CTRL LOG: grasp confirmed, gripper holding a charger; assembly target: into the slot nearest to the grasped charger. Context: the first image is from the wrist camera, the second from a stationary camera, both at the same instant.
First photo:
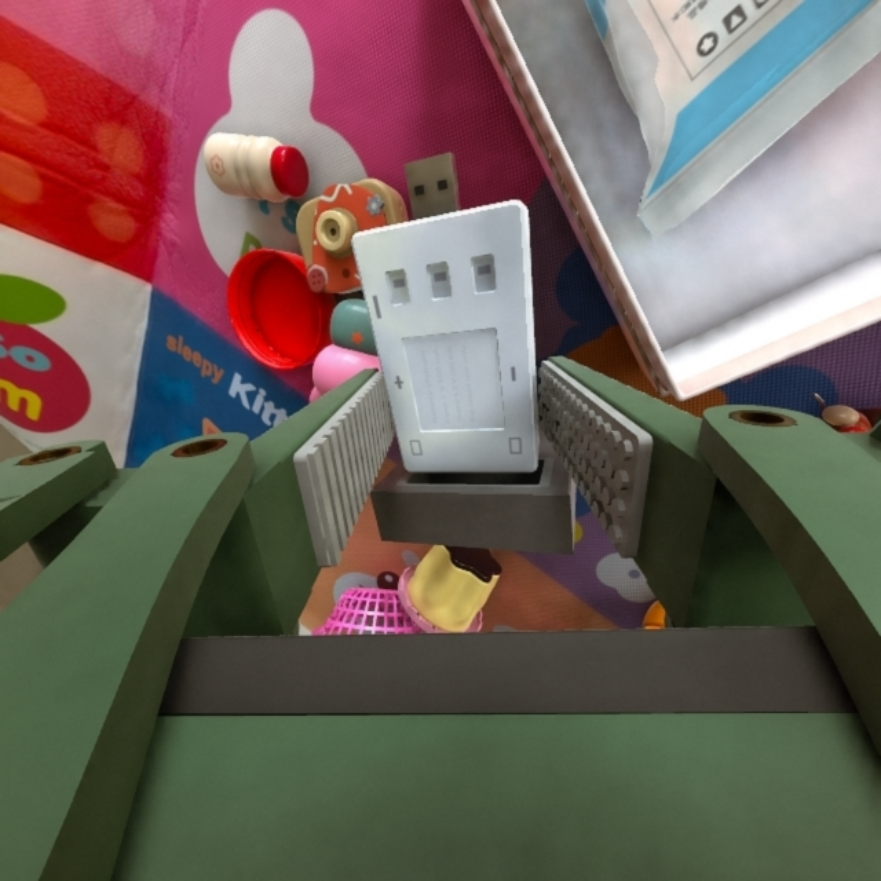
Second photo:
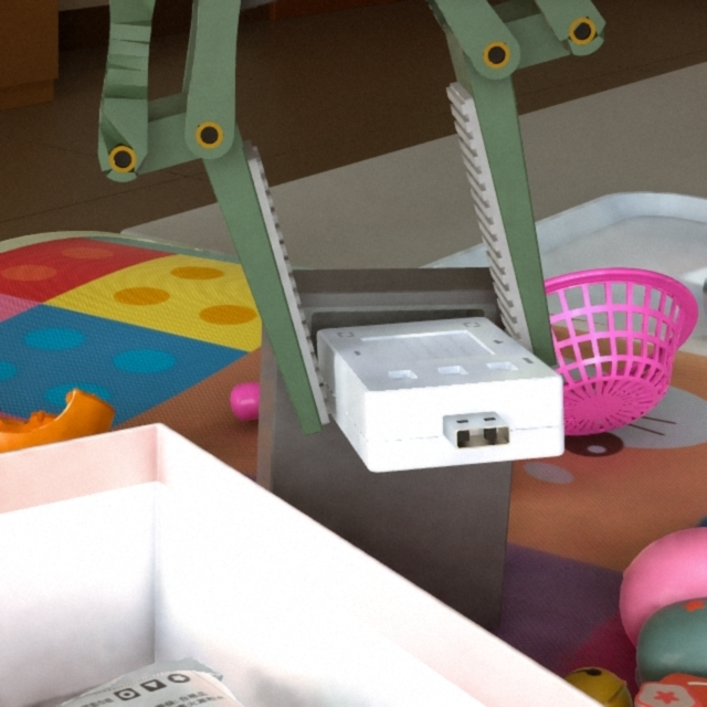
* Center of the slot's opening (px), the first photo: x=474, y=471
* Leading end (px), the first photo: x=472, y=459
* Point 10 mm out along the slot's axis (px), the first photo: x=470, y=444
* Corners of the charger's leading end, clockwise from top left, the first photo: x=420, y=447, x=538, y=445, x=537, y=473, x=405, y=473
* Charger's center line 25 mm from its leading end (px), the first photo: x=463, y=391
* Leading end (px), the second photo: x=402, y=357
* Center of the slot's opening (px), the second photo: x=397, y=346
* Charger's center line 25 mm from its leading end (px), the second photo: x=422, y=378
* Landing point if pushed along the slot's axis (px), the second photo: x=398, y=352
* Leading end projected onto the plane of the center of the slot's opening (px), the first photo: x=474, y=469

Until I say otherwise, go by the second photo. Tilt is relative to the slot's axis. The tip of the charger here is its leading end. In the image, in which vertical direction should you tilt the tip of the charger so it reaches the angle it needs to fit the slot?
Up

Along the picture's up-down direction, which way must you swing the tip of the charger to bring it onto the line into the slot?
Upward

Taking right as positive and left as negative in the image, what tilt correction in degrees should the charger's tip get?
-2°

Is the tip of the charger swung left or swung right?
It's swung right.

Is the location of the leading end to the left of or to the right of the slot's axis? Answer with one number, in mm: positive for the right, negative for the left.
+0.5

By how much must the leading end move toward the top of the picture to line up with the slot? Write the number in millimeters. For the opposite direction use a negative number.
+1.6

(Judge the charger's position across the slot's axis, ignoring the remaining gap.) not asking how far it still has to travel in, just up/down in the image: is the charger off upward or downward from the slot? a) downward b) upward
a

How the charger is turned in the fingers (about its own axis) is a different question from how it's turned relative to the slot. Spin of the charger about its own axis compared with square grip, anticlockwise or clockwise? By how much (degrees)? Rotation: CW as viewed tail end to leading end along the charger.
13 degrees clockwise

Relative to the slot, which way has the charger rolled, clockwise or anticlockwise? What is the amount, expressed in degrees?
4 degrees anticlockwise
